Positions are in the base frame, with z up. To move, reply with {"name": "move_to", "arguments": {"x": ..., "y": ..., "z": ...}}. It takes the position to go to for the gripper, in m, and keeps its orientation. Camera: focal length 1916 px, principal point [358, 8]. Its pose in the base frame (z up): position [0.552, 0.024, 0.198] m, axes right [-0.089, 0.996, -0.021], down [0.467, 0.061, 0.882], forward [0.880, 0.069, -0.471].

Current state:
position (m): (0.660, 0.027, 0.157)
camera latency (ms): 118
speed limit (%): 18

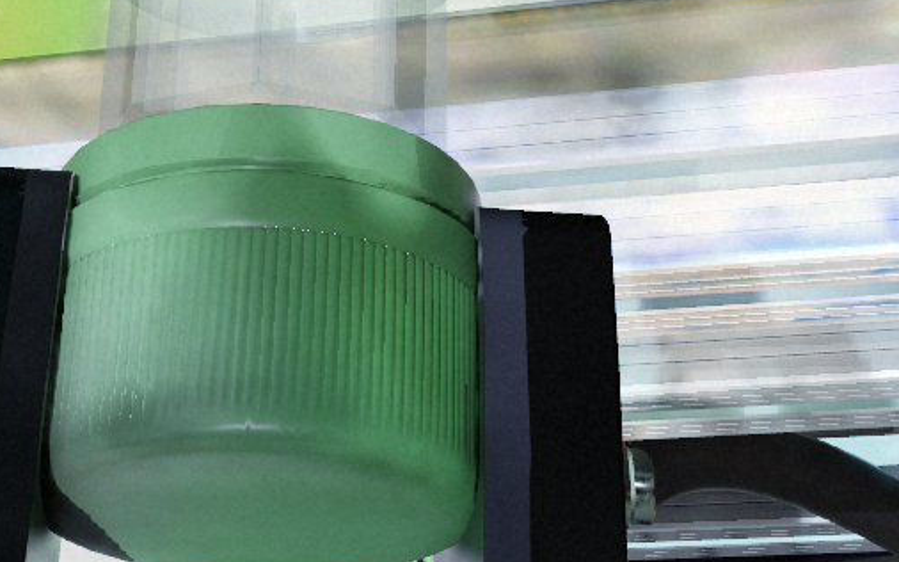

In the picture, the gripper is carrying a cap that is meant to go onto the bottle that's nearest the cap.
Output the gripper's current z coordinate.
0.157
